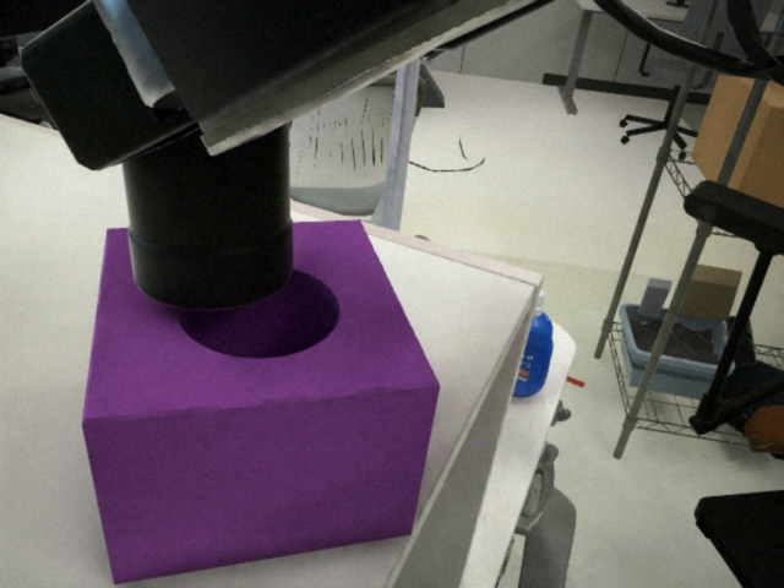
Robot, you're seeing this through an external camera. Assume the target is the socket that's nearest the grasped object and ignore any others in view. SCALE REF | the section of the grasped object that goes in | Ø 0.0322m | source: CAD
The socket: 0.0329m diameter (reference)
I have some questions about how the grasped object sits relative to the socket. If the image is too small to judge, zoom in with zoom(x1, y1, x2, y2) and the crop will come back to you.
zoom(30, 20, 430, 420)
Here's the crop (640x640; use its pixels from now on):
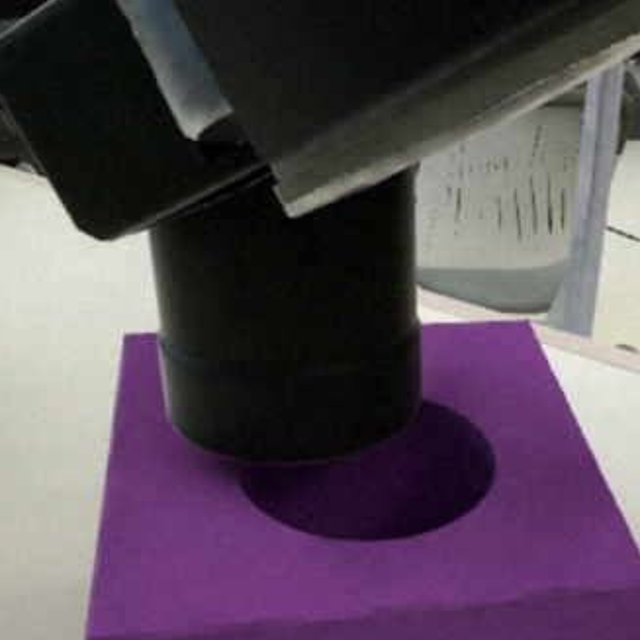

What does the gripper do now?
Tilt the grasped object's upper end 7° to the near side, pivoting on its lower end. Move the grasped object 8.8 mm right and 6.3 mm to the near side. Then push it straight in.
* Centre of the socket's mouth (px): (369, 459)
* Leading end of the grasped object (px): (298, 412)
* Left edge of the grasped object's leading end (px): (170, 417)
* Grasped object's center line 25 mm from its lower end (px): (285, 224)
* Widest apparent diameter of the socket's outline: 259 px
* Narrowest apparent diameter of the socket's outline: 149 px
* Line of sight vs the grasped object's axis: 64°
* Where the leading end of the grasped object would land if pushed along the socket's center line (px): (299, 433)
